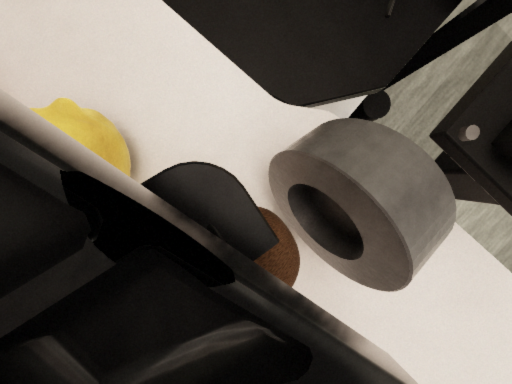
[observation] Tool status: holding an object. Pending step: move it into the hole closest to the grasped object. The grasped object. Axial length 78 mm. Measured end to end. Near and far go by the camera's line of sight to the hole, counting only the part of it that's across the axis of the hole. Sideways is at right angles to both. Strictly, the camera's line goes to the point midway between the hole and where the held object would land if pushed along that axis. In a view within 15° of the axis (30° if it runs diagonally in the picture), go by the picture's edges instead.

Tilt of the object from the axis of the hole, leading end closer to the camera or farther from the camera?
Closer
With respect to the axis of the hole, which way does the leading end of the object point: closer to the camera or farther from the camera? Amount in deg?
Closer, 6°
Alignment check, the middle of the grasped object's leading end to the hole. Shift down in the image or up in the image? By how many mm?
Down, 8 mm
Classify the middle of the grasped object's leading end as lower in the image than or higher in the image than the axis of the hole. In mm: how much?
Higher, 8 mm
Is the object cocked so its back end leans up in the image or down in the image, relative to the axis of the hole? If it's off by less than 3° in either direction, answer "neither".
Up
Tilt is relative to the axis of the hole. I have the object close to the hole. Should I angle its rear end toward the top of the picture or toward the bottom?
Bottom
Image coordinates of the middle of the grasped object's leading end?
(287, 230)
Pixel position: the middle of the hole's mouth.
(319, 222)
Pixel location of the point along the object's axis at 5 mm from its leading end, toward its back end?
(279, 235)
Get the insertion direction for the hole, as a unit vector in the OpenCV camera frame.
[0.78, -0.56, 0.28]
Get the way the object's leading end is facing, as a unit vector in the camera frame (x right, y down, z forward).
[0.85, -0.51, 0.15]
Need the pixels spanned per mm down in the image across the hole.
1.8
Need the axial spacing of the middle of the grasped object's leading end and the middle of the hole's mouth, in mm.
19 mm
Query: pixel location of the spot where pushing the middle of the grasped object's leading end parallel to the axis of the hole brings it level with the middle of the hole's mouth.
(311, 210)
